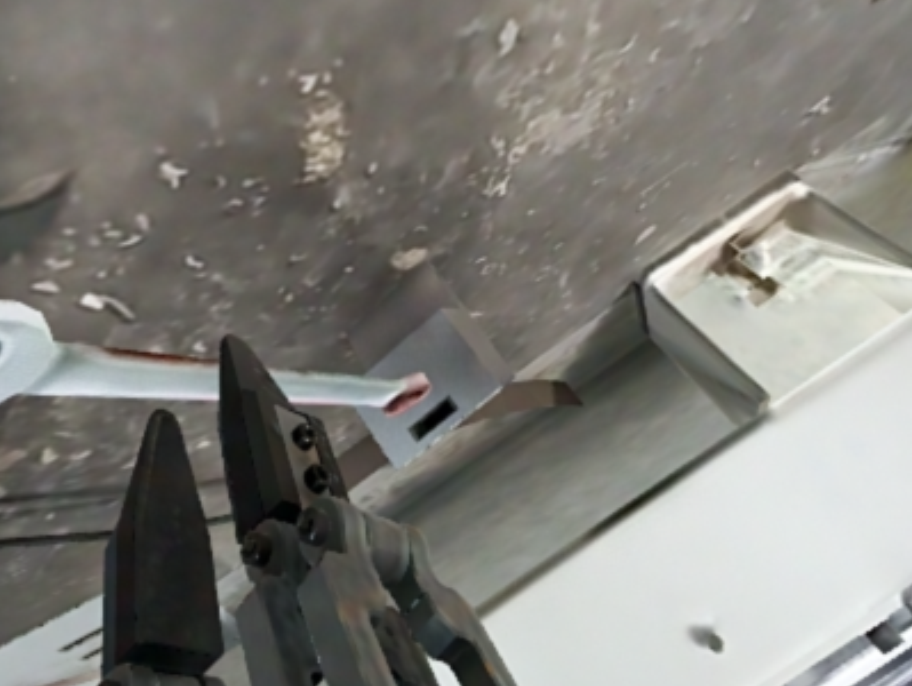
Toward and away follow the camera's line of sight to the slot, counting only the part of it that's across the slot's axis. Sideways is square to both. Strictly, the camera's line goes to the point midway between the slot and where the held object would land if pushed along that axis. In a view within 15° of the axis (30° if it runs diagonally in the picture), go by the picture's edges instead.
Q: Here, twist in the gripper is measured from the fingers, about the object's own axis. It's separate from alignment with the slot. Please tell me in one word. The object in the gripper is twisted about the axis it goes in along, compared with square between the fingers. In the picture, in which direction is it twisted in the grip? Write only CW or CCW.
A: CW

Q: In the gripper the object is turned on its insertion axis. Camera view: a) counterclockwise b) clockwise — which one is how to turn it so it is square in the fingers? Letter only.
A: a

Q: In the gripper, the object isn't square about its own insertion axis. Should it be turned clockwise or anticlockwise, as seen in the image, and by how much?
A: anticlockwise, 5°

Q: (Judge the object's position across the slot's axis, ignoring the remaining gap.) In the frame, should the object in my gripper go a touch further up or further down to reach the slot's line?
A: down

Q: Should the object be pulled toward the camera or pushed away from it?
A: pushed

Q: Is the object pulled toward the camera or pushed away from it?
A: pulled

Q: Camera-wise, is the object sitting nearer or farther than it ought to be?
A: nearer

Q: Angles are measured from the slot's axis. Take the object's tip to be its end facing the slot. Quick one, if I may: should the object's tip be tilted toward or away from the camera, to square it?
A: Away

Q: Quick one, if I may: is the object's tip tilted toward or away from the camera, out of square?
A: Toward

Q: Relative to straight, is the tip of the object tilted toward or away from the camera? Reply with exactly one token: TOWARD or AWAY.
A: TOWARD

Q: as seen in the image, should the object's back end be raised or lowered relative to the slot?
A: it should be lowered.

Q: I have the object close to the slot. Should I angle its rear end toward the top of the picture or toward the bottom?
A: Bottom

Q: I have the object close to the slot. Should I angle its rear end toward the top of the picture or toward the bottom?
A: Bottom
